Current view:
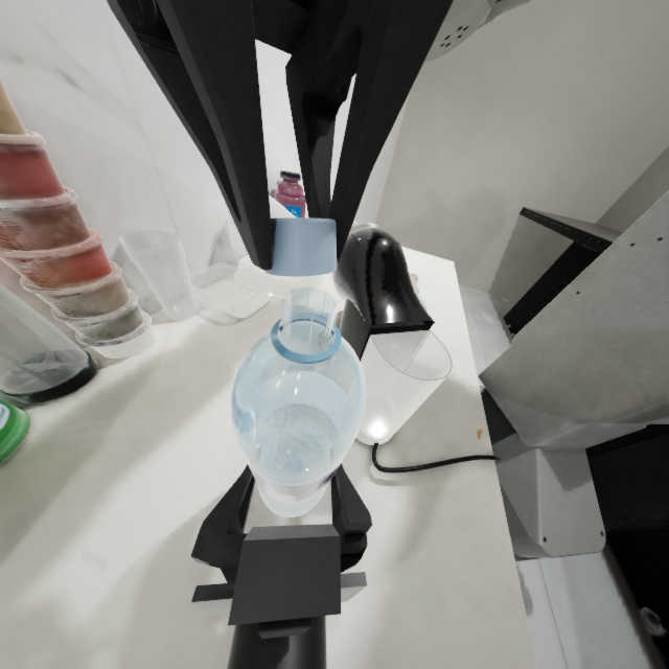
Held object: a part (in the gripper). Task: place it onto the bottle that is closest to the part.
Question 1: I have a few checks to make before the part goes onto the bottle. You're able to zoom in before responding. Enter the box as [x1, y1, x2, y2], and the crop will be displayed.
[220, 190, 380, 350]
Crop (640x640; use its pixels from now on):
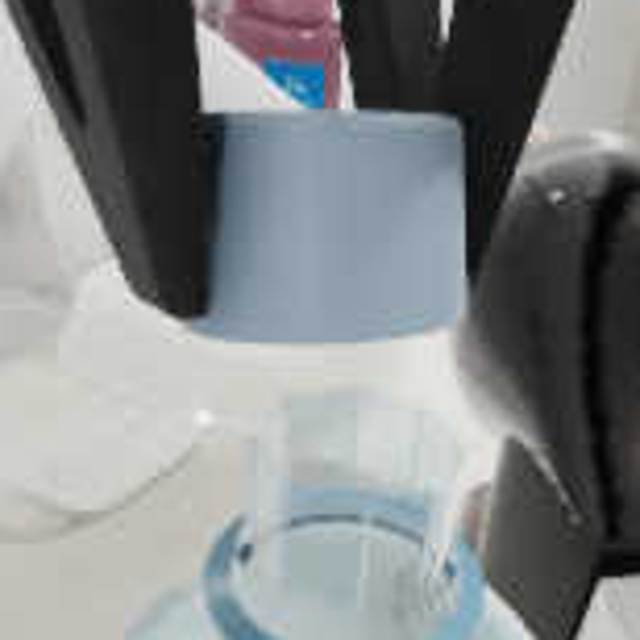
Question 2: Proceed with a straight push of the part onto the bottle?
No. Tilt the part's top 8° right and 15° toward the camera, pivoting on its leading end. Move the part 0.0043 m right and 0.0086 m toward the camera. Then guide it straight on.
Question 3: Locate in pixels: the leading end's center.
[326, 315]
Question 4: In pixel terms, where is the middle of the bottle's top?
[360, 441]
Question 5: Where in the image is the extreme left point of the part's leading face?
[182, 318]
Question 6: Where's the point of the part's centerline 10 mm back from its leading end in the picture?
[318, 206]
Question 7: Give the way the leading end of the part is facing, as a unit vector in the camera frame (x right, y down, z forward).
[0.00, 0.88, 0.47]
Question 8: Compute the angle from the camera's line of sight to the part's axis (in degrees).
80
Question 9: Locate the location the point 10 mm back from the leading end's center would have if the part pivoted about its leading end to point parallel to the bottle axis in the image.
[331, 213]
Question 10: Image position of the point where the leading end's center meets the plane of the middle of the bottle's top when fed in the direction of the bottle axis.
[322, 393]
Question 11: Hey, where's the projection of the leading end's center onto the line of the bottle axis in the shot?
[367, 361]
